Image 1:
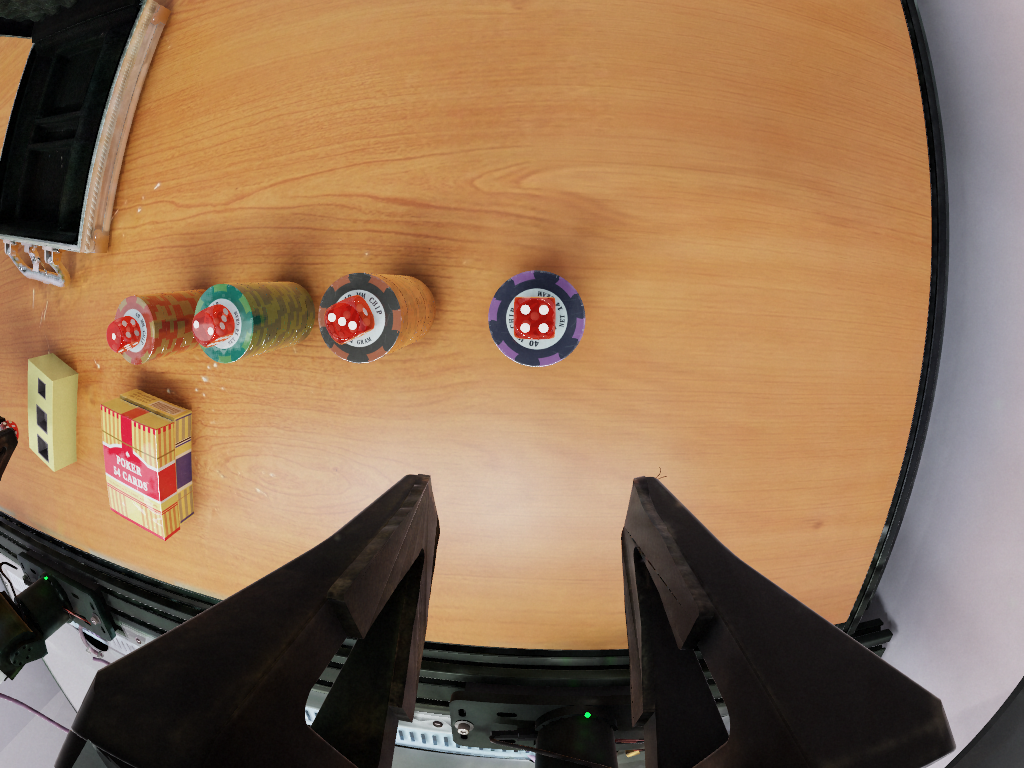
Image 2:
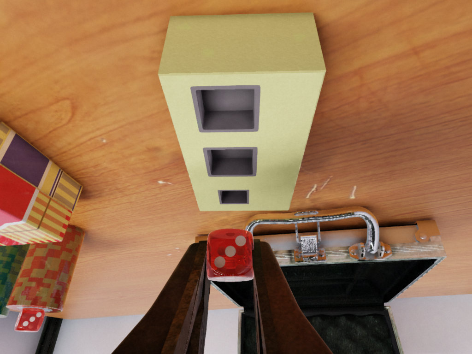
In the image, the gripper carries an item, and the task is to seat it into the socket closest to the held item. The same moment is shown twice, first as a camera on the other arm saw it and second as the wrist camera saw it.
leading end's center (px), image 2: (230, 233)
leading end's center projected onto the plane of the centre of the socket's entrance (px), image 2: (231, 160)
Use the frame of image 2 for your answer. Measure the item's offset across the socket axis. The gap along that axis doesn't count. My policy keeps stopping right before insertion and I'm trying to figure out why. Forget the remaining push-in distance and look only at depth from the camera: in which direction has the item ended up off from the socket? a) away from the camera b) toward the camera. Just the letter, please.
b
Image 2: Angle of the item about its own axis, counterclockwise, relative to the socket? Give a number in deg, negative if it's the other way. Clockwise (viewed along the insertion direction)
-2
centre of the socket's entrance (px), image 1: (41, 419)
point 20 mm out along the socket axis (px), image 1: (25, 425)
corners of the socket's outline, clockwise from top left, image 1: (37, 405), (46, 414), (46, 433), (37, 423)
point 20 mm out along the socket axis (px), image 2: (230, 204)
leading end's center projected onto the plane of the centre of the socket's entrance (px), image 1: (41, 421)
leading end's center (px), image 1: (15, 431)
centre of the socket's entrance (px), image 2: (231, 162)
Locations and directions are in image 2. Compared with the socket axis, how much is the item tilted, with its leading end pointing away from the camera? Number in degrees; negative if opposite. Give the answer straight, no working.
-7
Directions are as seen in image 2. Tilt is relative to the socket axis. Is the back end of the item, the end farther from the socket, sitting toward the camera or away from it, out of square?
Away from it
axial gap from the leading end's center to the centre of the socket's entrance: 32.8 mm
